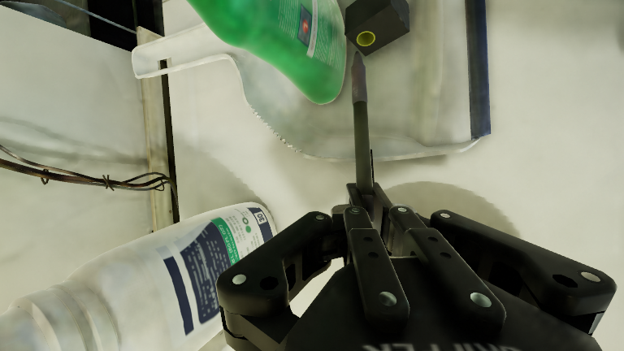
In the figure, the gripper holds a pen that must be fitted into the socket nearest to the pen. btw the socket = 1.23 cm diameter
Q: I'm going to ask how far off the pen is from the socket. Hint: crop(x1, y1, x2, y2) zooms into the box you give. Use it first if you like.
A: crop(320, 0, 420, 100)
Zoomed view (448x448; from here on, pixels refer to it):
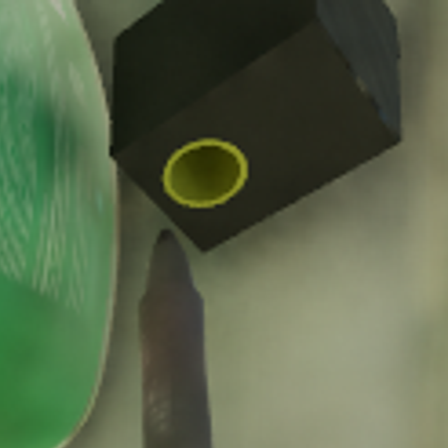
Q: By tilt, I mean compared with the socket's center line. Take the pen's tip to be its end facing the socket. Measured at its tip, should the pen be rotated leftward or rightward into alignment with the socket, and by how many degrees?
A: Rightward, 4°
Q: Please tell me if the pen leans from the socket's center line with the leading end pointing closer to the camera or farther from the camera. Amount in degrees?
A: 1° farther
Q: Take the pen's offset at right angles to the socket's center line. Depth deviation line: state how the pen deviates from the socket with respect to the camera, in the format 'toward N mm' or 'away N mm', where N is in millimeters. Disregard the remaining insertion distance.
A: toward 1.9 mm
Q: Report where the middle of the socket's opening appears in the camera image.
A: [204, 174]
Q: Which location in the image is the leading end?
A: [166, 234]
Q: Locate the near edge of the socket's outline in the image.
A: [205, 145]
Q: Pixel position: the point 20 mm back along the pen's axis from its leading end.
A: [171, 328]
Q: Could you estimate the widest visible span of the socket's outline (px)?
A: 72
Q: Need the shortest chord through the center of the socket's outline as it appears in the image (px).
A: 56
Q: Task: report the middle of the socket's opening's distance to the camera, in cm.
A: 23.0 cm
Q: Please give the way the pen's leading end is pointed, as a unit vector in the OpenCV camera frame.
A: [0.02, -0.94, 0.33]
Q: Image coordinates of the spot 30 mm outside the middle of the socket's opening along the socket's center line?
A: [202, 315]
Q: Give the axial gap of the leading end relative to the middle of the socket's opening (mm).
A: 14.3
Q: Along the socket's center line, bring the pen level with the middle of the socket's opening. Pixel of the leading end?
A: [167, 168]
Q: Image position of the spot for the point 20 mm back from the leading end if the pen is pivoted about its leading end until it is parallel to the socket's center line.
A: [163, 331]
